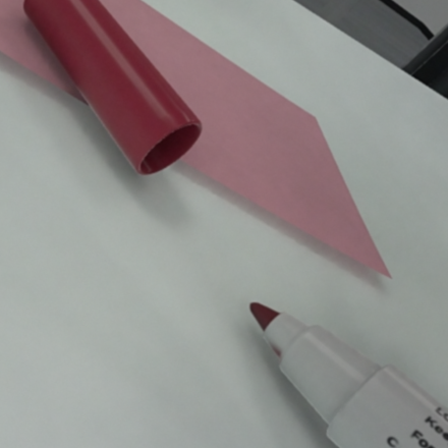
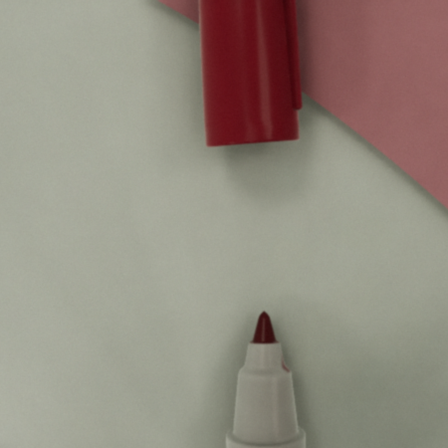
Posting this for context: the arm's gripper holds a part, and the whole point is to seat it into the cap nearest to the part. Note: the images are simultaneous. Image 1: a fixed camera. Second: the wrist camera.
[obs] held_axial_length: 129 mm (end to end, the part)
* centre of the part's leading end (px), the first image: [249, 302]
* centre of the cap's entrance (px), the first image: [170, 149]
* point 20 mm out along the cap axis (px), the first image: [232, 230]
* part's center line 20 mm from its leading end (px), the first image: [335, 378]
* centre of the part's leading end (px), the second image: [264, 310]
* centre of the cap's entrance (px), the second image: [252, 143]
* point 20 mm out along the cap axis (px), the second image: [261, 256]
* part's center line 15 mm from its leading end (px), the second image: [264, 385]
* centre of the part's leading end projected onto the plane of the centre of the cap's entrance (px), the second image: [251, 143]
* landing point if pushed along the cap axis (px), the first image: [150, 170]
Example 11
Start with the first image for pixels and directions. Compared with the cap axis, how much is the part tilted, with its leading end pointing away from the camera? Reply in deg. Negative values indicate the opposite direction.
10
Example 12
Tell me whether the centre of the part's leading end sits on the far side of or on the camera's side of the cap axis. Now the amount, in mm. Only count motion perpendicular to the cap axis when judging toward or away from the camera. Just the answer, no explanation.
2 mm to the far side
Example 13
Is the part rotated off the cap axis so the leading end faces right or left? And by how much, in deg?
12° left
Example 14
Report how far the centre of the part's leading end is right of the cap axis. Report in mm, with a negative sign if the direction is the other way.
-6
